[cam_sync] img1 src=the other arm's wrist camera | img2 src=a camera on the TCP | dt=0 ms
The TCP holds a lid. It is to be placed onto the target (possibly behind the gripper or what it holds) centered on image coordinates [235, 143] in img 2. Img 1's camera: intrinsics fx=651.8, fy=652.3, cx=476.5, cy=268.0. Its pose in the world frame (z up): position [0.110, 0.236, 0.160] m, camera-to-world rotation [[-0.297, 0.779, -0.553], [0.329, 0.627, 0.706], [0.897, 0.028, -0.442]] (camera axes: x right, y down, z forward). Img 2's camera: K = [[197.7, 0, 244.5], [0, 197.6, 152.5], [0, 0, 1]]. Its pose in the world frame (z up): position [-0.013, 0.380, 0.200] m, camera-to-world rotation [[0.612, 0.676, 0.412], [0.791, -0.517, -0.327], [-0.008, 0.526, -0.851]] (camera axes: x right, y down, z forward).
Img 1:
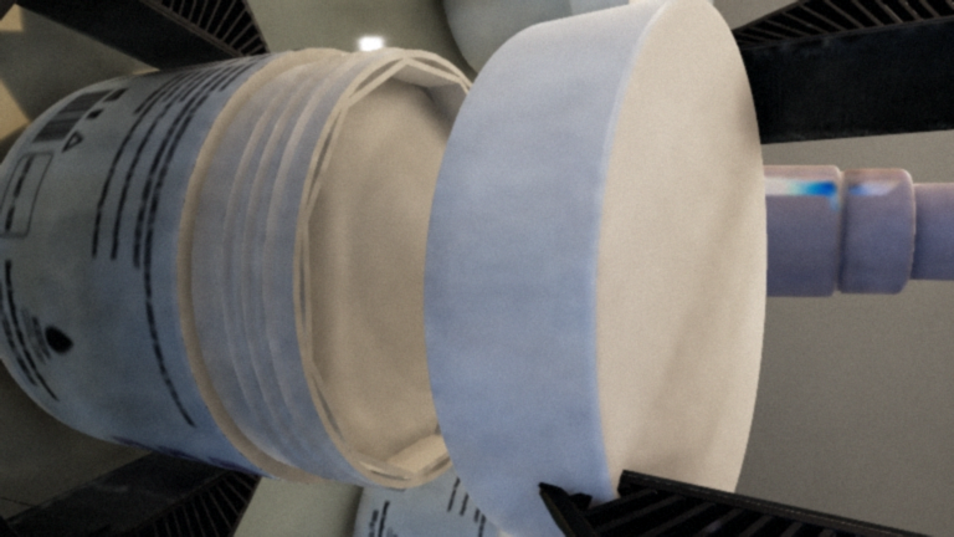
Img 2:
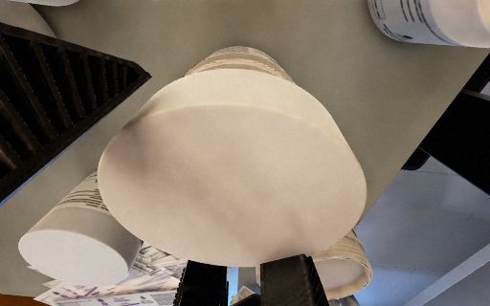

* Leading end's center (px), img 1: (579, 281)
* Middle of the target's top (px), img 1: (439, 269)
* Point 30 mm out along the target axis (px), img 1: (567, 273)
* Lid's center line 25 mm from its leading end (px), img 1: (704, 287)
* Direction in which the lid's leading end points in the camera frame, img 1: [-0.82, -0.03, 0.57]
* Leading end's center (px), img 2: (236, 172)
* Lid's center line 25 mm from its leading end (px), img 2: (231, 215)
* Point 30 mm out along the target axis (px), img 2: (233, 170)
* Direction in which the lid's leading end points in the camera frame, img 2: [0.04, -0.64, 0.77]
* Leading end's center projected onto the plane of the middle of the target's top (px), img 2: (238, 141)
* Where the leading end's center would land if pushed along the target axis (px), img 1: (442, 276)
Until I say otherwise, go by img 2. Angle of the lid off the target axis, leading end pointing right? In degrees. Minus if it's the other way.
1.1
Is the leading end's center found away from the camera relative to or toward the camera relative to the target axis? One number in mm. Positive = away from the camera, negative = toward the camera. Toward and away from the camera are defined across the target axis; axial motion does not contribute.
-1.2
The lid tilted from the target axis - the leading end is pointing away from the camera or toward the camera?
Toward
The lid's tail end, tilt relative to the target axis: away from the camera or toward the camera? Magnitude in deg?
Away, 8.4 deg
